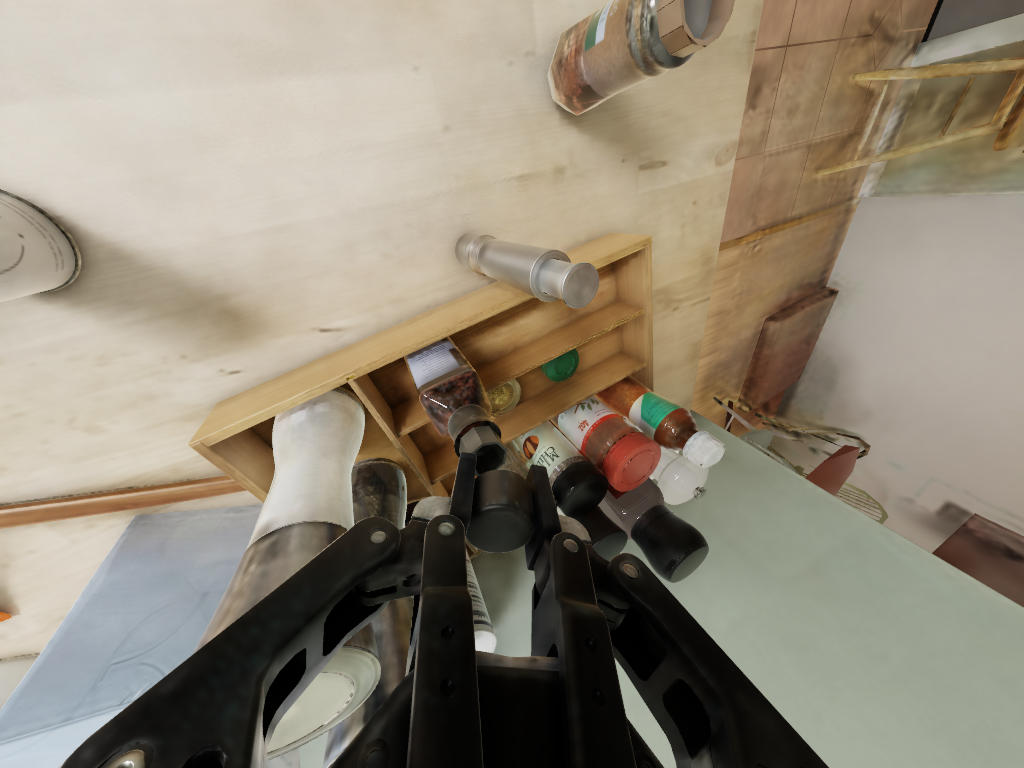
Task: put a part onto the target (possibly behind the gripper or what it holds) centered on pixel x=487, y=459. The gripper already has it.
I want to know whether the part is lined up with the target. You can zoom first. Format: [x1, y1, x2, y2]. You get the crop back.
[430, 410, 590, 570]
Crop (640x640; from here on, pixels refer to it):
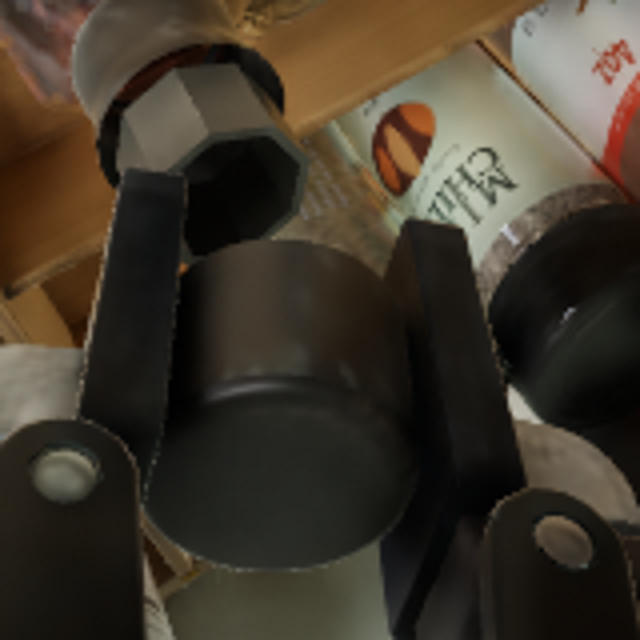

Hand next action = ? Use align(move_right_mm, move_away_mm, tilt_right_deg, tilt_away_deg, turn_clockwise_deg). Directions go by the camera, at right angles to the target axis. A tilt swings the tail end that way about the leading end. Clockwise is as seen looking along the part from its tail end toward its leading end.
align(2.6, 4.2, 21, 9, 0)

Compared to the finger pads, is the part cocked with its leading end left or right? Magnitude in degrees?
0°

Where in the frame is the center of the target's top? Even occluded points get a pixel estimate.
[230, 197]

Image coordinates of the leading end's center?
[277, 333]

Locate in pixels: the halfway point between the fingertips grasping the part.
[274, 260]

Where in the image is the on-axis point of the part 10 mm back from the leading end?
[277, 411]

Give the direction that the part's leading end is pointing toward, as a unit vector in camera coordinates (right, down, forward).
[-0.03, -0.46, 0.89]

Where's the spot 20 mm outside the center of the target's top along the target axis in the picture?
[293, 311]

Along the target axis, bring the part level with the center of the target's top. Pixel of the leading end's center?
[200, 186]

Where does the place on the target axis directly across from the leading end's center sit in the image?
[310, 342]
